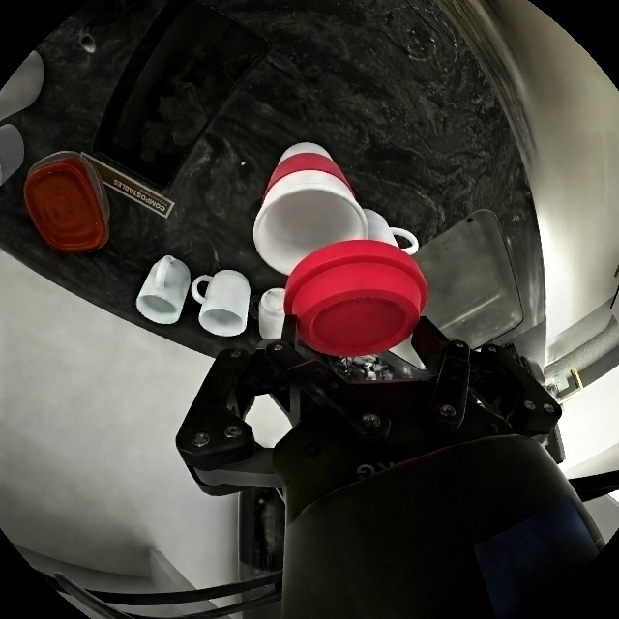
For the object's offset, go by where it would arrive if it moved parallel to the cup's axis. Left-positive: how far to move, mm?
25.7 mm
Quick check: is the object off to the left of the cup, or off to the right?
It's off to the right.
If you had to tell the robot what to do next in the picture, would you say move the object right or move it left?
I'd say move it left.
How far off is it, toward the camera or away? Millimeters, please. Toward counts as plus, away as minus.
-15.9 mm
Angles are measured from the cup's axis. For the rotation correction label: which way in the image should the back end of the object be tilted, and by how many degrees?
Right, 2°
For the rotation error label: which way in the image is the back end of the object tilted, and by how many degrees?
Left, 2°
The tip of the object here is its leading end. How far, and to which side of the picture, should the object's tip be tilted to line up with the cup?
2° to the left
